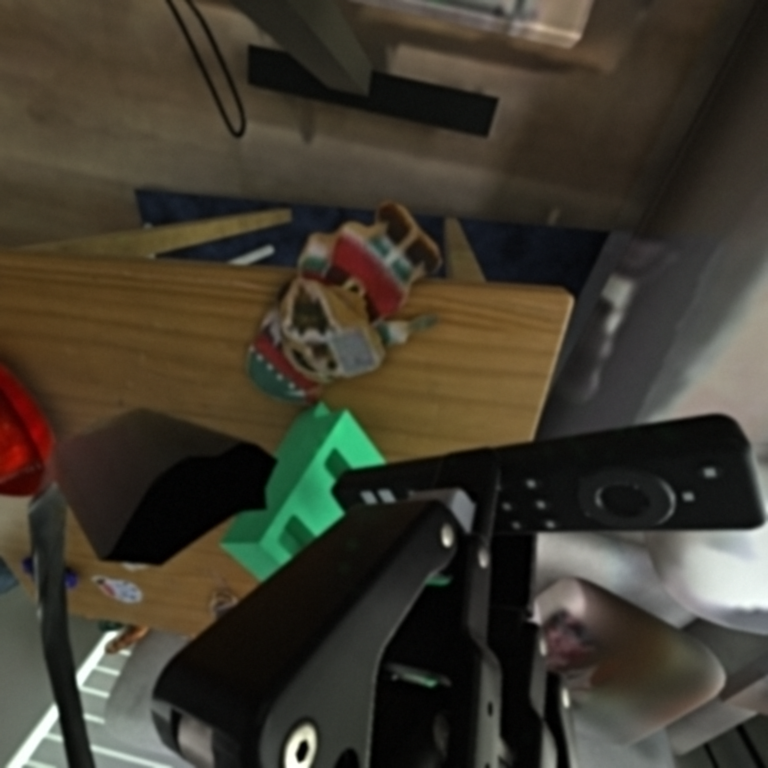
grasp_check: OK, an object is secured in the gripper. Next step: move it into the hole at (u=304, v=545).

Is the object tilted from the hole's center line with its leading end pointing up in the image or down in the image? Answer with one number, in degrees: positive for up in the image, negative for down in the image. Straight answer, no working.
0.5

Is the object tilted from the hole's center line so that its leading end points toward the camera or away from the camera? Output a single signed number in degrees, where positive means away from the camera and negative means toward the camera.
0.5
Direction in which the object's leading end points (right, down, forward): [-0.78, 0.25, 0.57]
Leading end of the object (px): (348, 502)
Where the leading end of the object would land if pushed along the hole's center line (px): (313, 505)
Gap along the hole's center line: 26.6 mm
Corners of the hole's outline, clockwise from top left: (293, 512), (329, 550), (315, 579), (275, 540)

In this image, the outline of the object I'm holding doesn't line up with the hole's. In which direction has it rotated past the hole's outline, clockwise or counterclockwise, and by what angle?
Clockwise, 6.6°.

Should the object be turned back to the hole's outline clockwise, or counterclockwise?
counterclockwise
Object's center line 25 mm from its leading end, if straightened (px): (387, 498)
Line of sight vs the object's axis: 46.6 degrees

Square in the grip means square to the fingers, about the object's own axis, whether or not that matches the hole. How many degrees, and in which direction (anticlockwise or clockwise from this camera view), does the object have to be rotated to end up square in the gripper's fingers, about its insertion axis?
5.9°, anticlockwise

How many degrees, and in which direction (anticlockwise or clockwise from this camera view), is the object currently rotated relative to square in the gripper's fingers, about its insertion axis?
5.9°, clockwise
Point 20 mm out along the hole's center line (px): (331, 545)

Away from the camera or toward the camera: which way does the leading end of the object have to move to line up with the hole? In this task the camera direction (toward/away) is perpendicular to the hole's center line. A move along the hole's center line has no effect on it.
Toward

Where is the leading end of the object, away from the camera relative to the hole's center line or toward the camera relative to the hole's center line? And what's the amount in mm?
Away, 5.8 mm
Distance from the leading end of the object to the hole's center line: 20.6 mm
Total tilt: 0.8 degrees
